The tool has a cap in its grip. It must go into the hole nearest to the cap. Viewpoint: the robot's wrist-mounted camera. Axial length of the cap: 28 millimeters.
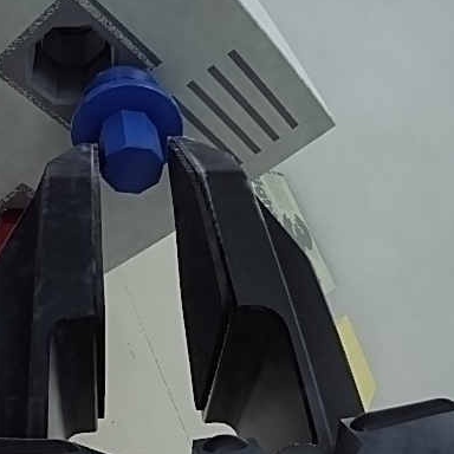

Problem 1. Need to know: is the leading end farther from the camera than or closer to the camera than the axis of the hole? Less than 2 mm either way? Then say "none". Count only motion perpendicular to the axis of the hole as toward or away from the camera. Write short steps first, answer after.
Leading end at (122, 97), hole at (71, 65)
Gap along the axis ≈ 2.0 mm
Pushed straight in, it lands at (121, 92)
Its miss has a component of 30.0 px farther from the camera
Scale that way ≈ 3.73 px/mm
Offset = 30.0 / 3.73 = 8.0 mm
=> farther

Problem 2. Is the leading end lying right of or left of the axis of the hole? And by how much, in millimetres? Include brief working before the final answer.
Leading end at (122, 97), hole at (71, 65)
Gap along the axis ≈ 2.0 mm
Pushed straight in, it lands at (121, 92)
Its miss has a component of 48.5 px right
Scale that way ≈ 4.43 px/mm
Offset = 48.5 / 4.43 = 10.9 mm
=> right, 10.9 mm

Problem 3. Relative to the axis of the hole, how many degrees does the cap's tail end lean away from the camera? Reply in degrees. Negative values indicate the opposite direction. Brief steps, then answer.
If it were straight, the cap would be seen about 34° from end-on
It's seen about 29° from end-on
Its tail end leans 34 - 29 = 5° closer to the camera, so its leading end points farther from the camera
=> -5
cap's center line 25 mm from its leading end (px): (131, 161)
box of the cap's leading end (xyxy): [84, 63, 159, 129]
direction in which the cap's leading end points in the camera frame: [-0.05, -0.58, 0.81]
